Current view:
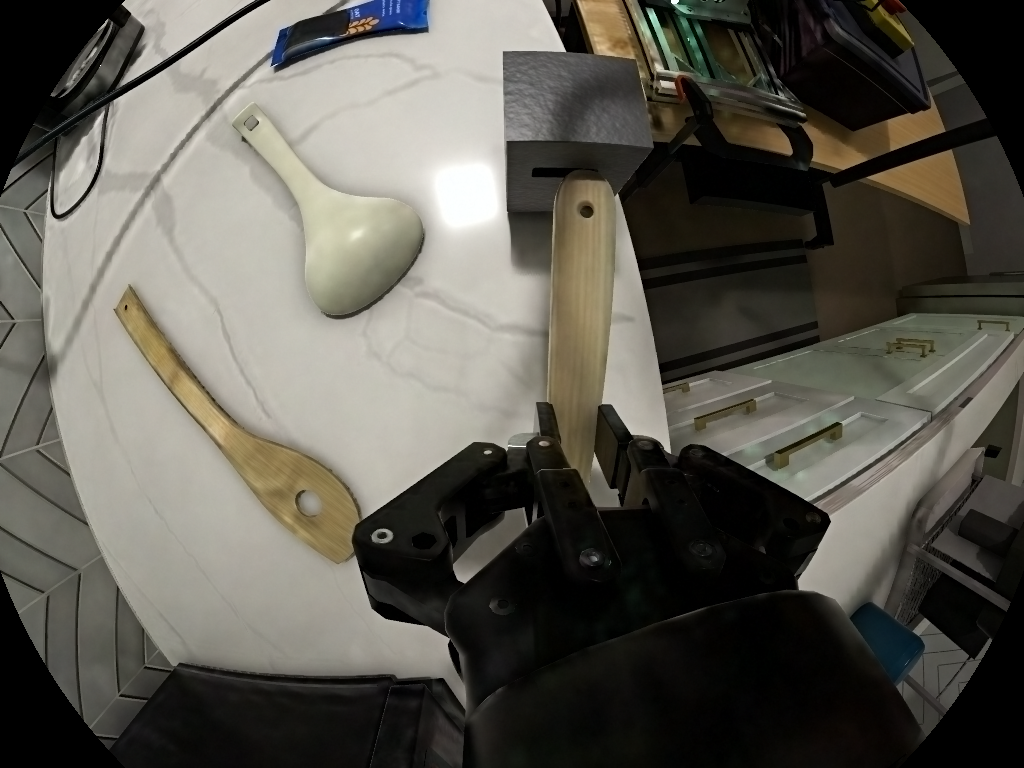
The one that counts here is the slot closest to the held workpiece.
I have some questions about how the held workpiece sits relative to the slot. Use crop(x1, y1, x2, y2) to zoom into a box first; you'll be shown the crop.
crop(410, 130, 700, 420)
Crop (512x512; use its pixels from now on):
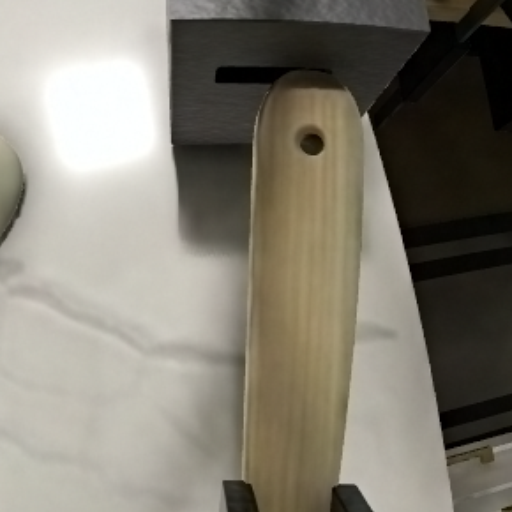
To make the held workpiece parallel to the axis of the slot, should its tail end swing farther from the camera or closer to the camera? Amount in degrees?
closer, 1°
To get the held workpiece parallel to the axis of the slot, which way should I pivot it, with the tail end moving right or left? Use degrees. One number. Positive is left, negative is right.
-6
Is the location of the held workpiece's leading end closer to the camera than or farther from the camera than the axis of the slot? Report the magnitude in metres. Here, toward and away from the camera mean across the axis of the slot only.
closer, 0.0052 m
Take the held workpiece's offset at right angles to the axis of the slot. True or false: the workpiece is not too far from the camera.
True
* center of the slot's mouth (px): [273, 75]
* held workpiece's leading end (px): [311, 74]
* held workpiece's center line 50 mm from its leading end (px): [302, 259]
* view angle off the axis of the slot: 66°
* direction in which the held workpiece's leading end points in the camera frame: [0.07, -0.98, -0.16]
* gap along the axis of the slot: 0.0025 m
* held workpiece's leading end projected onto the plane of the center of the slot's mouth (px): [310, 65]
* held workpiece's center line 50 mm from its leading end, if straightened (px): [324, 259]
